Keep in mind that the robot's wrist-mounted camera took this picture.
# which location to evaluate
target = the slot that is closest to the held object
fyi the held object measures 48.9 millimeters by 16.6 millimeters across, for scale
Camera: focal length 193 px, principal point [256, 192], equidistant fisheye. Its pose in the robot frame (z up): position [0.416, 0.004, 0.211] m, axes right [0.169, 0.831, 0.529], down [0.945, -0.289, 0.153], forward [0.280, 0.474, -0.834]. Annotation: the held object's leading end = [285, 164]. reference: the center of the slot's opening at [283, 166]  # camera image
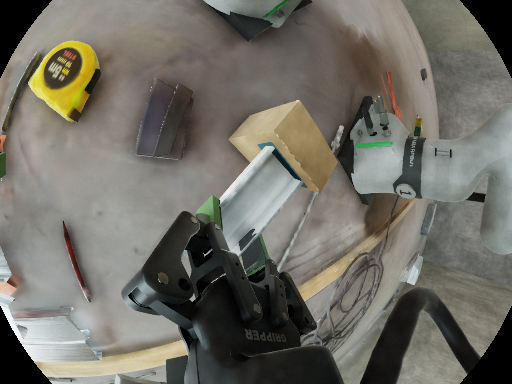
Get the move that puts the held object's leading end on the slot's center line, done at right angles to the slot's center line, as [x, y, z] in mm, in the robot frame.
[7.2, 5.2, -14.0]
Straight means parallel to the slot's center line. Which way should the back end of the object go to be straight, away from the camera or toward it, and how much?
Toward the camera, 9 degrees.
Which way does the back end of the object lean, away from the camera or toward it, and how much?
Away from the camera, 9 degrees.
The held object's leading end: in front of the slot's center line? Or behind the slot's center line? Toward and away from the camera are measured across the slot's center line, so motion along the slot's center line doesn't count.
In front
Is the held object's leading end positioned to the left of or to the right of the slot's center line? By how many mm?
0.3 mm right
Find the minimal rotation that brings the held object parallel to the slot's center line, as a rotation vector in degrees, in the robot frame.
[-8, -6, -1]
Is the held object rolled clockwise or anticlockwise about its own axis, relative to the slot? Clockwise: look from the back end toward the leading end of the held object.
Anticlockwise
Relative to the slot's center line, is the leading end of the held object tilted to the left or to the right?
Right
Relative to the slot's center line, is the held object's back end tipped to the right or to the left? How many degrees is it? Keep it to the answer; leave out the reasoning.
5° left
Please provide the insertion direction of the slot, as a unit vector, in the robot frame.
[-0.58, 0.81, 0.00]
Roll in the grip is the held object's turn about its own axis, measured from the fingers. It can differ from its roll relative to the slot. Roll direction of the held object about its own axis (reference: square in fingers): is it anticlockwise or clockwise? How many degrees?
3° anticlockwise
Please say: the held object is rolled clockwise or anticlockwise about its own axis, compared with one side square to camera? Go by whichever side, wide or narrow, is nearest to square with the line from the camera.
Clockwise
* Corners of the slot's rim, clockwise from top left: [261, 148], [274, 147], [303, 184], [289, 181]
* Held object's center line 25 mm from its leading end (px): [267, 184]
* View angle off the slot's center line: 66°
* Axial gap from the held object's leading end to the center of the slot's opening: 4.5 mm
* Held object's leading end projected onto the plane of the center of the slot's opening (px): [287, 160]
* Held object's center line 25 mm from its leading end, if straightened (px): [269, 185]
